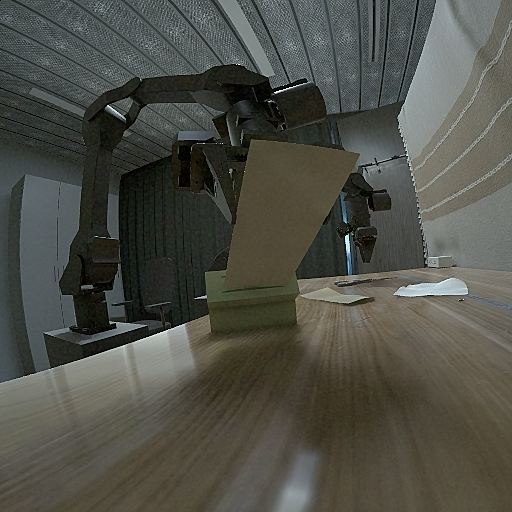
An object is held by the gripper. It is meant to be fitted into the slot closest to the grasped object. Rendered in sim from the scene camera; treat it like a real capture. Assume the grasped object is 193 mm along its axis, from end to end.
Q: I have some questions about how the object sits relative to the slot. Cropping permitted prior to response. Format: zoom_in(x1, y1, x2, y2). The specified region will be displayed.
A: zoom_in(160, 110, 400, 350)
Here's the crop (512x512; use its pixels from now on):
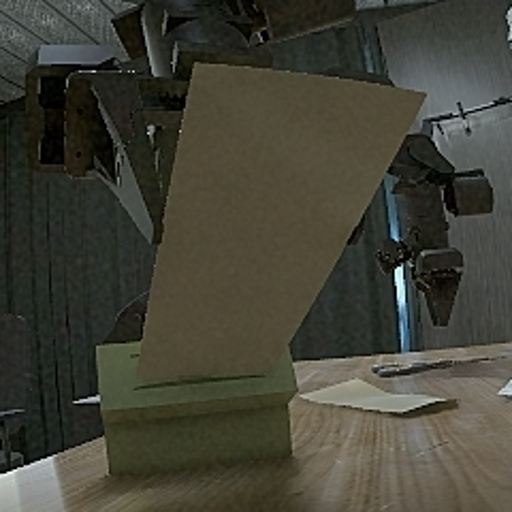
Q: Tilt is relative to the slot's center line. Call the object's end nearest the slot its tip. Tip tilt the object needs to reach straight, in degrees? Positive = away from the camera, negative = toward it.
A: +7°
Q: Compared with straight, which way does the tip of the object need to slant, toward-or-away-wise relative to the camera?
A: Away from the camera
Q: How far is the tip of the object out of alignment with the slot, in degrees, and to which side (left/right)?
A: 3 degrees, left
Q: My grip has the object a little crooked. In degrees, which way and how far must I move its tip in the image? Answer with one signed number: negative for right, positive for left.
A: -3°
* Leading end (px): (205, 375)
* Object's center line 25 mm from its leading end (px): (214, 353)
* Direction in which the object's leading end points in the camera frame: [-0.18, 0.56, 0.81]
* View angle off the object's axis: 30°
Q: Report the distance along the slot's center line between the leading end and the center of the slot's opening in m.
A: Can't tell exactly from this far: about 0.0040 to 0.0360 m. A closer look would settle it.
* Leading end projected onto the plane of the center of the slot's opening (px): (203, 381)
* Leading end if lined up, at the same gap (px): (205, 374)
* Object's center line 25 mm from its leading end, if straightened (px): (210, 357)
